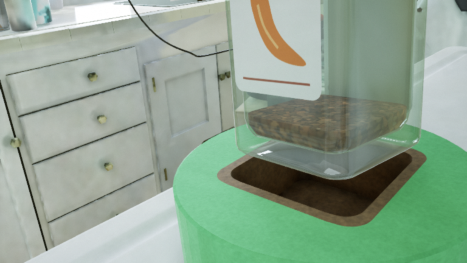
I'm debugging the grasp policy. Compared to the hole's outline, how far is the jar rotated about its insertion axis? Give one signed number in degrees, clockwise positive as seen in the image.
8°
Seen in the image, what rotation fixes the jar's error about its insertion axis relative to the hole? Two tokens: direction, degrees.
anticlockwise 8
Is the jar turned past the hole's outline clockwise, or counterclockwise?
clockwise
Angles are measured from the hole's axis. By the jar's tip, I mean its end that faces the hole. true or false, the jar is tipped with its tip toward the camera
true
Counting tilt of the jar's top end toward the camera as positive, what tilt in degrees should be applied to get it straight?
7°
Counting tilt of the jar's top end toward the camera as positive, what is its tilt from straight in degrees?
-7°
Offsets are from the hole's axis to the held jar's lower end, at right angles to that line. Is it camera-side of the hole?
No.
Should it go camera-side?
Yes.
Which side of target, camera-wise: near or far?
Far.
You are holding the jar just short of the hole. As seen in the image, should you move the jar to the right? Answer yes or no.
No
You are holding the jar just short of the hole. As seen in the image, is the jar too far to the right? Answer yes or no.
Yes
